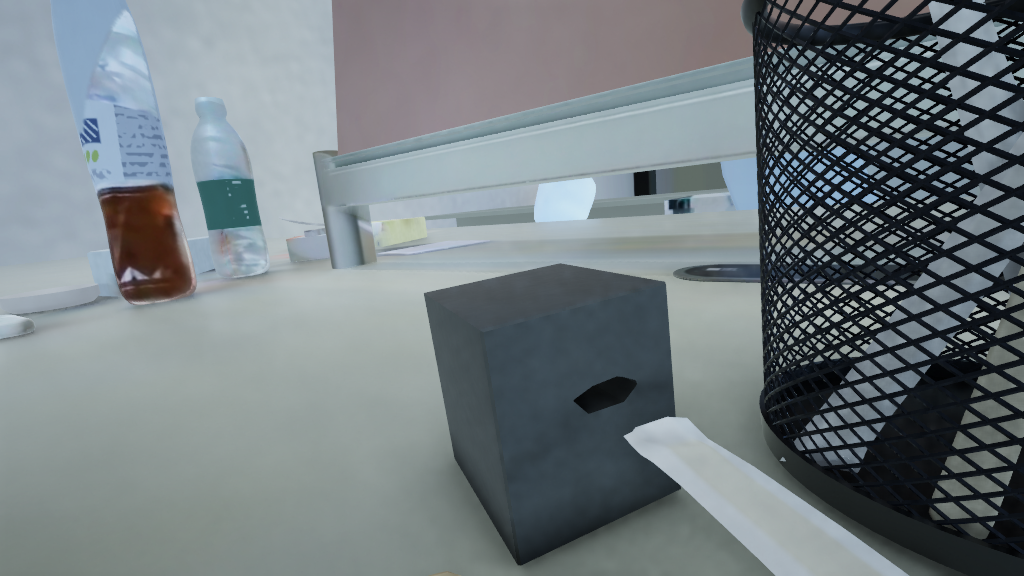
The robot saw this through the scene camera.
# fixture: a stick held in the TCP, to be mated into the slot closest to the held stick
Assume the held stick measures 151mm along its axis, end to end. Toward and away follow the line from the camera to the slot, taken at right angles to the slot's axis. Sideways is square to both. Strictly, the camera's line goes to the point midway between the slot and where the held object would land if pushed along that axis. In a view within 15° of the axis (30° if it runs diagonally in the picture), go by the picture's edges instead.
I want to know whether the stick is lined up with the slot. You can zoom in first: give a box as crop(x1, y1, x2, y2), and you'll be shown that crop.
crop(484, 36, 1024, 576)
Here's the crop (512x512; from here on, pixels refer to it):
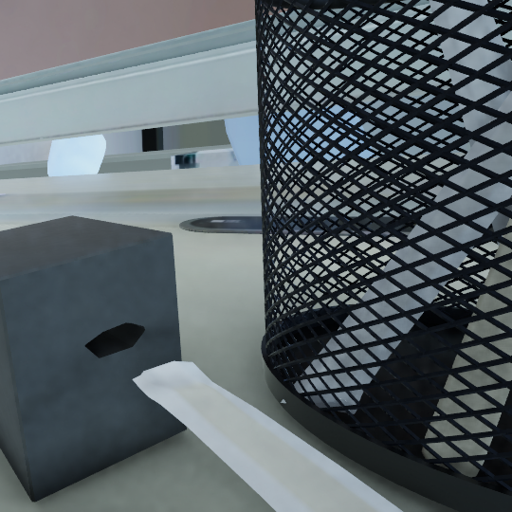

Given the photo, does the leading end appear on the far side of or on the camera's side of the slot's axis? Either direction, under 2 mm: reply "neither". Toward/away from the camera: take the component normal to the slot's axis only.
neither

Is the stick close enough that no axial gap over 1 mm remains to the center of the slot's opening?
No

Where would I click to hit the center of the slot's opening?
[116, 339]

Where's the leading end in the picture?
[160, 370]

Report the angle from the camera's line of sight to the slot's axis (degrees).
41°

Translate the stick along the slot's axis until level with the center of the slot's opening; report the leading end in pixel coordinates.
[108, 338]

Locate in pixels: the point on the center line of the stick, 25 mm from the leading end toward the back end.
[301, 486]

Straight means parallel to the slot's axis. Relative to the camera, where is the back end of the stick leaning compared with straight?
Toward the camera

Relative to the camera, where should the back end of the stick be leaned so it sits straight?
Away from the camera

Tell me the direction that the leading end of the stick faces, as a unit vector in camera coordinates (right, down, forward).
[-0.26, -0.16, 0.95]
